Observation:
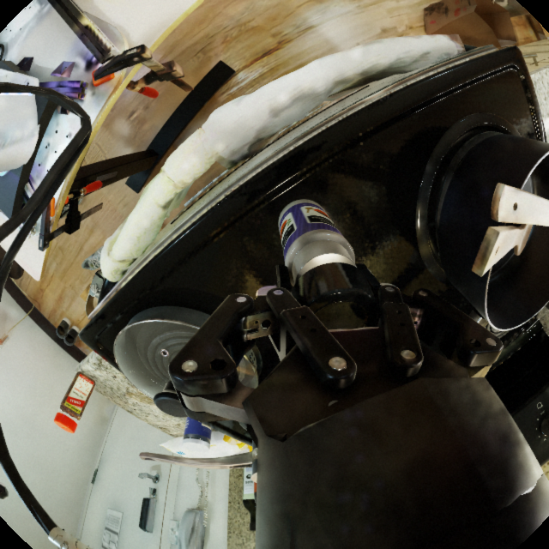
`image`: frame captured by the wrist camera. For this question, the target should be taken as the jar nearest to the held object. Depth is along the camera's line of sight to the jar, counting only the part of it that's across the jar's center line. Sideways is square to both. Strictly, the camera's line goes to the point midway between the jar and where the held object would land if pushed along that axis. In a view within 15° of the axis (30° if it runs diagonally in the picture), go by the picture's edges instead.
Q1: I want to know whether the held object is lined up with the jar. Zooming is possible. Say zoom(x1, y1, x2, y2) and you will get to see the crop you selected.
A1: zoom(250, 220, 380, 350)
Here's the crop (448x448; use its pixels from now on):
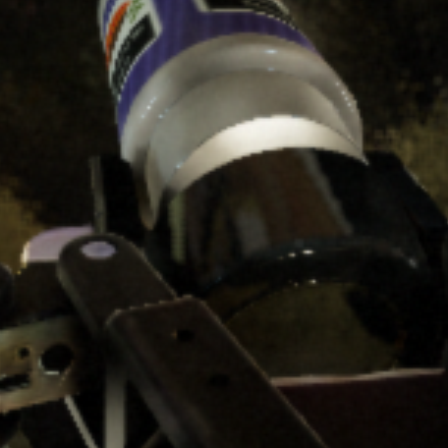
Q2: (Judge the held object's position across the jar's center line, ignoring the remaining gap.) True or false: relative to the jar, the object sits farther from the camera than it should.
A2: True
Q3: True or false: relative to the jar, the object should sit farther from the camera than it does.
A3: False
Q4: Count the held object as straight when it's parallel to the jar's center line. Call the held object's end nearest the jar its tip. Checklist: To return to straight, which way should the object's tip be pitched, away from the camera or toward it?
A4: The tip should be pitched 7° away from the camera.
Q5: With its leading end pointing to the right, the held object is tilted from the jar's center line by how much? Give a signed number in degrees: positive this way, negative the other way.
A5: 3
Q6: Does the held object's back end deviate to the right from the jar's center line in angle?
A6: No
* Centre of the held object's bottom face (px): (277, 255)
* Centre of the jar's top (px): (268, 216)
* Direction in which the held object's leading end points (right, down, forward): [-0.03, -0.62, 0.78]
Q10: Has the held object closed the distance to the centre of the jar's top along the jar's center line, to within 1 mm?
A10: No
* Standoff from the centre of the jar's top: 7.5 mm
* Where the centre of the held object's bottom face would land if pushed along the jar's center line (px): (267, 230)
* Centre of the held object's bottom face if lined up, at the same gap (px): (278, 241)
